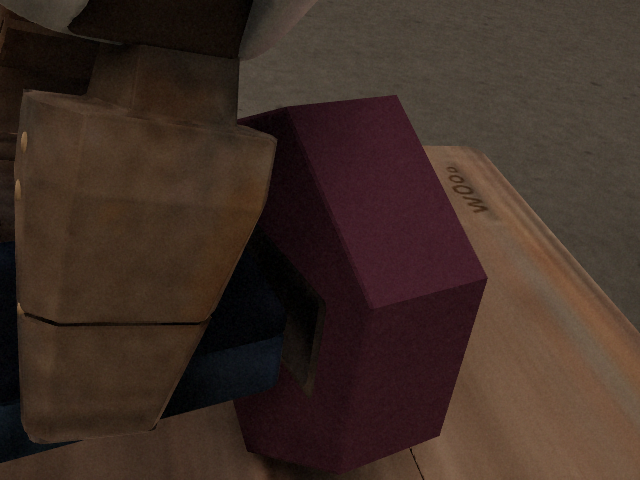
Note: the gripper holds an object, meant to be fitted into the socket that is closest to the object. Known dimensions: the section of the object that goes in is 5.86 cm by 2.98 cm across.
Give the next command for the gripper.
Swing the object's tail end 2° down in the image and 4° towards the camera, pivoting on its leading end. Turn it 2° counterclockwise, as seen from its tail end. Move the object 2.4 mm towards the camera. Then guide it straight in.

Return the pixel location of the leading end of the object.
(250, 292)

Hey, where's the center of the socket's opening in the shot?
(264, 287)

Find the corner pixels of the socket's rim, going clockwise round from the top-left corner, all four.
(227, 195), (319, 301), (305, 389), (221, 275)

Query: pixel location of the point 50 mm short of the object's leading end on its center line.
(91, 323)

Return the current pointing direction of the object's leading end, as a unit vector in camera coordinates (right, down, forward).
[0.89, -0.15, 0.43]

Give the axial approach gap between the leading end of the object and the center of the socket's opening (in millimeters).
4.1 mm

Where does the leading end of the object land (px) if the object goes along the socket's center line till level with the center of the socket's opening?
(262, 290)

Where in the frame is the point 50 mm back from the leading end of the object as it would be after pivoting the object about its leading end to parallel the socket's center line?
(94, 329)
